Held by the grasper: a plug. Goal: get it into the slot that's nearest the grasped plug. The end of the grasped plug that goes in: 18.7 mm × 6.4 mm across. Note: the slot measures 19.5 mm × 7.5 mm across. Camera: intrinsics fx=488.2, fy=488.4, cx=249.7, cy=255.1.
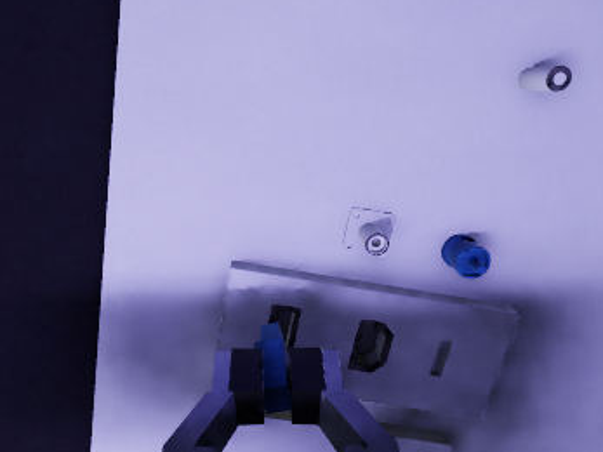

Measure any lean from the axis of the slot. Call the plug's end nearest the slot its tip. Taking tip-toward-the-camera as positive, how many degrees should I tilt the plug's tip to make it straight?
-7 degrees
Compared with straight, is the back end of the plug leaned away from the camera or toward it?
Away from the camera
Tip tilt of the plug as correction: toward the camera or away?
As correction, the tip should be tilted 7° away from the camera.
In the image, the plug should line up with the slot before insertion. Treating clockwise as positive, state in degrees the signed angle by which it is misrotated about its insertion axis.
-24°
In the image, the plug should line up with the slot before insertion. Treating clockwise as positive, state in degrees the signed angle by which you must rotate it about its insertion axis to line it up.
+24°
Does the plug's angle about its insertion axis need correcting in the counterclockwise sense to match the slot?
No.
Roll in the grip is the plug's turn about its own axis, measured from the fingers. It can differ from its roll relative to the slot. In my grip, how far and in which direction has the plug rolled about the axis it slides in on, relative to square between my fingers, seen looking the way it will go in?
13° counterclockwise
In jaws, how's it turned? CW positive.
-13°
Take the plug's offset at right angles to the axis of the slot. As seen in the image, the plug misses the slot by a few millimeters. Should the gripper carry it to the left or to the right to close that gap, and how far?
To the right, 2.4 mm
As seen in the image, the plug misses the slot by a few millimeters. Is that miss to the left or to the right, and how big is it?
To the left, 2.4 mm
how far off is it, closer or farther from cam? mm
closer, 8.3 mm
